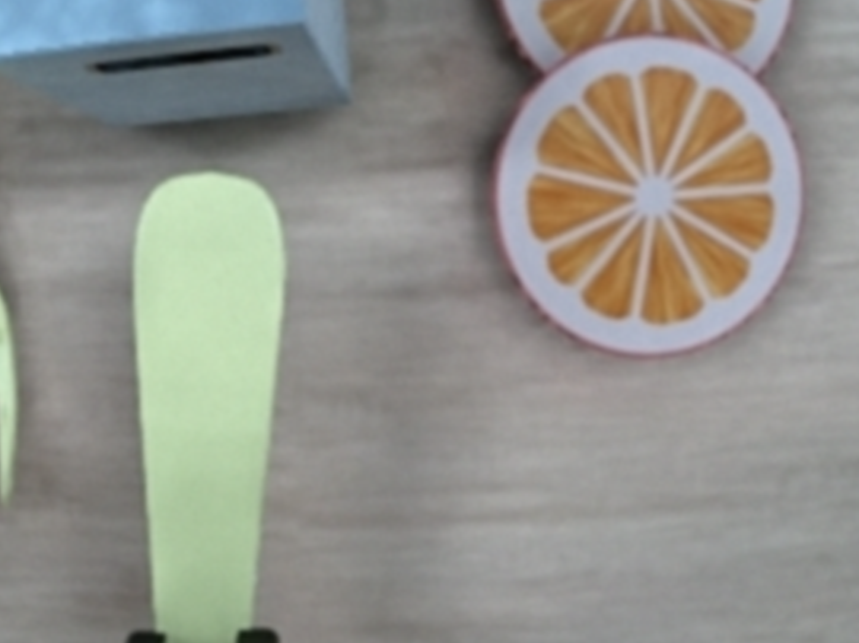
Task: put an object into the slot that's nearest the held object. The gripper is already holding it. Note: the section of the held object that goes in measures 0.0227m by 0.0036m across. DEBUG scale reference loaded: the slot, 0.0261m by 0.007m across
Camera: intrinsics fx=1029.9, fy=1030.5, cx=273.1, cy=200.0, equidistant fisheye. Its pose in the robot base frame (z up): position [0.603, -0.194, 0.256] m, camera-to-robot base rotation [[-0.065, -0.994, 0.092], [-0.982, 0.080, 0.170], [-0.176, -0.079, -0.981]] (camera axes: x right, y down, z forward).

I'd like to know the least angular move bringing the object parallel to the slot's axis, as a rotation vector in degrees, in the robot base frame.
[0, 0, 3]
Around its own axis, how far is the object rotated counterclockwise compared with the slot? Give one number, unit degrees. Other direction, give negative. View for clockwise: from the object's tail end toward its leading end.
-9
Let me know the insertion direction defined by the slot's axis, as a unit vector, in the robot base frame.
[1.00, 0.00, 0.00]
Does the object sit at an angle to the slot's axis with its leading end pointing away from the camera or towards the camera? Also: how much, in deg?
towards, 1 degree
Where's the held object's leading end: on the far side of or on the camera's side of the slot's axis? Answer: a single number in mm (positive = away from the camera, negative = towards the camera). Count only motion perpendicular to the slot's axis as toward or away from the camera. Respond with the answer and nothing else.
8.7
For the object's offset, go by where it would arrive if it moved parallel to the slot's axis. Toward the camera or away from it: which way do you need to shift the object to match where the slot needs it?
Toward
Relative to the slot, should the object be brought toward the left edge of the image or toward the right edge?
It should be brought toward the left edge.
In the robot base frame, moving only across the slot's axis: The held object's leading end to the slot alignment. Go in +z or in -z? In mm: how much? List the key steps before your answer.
Move right ≈ -3.0 mm, along [0.00, -0.97, -0.24]
Move away from the camera ≈ -8.7 mm, along [0.00, 0.24, -0.97]
z: -3.0 × -0.24 + -8.7 × -0.97 = 9.2 mm
So: +z, 9.2 mm
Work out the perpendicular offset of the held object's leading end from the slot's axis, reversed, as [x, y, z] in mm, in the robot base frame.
[0.0, 0.8, 9.2]
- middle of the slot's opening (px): (182, 59)
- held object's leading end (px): (208, 171)
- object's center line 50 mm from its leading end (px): (212, 503)
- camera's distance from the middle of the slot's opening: 14.9 cm
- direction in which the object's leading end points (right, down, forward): [-0.01, -1.00, 0.09]
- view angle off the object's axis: 83 degrees
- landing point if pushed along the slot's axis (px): (203, 71)
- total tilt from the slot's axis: 3 degrees
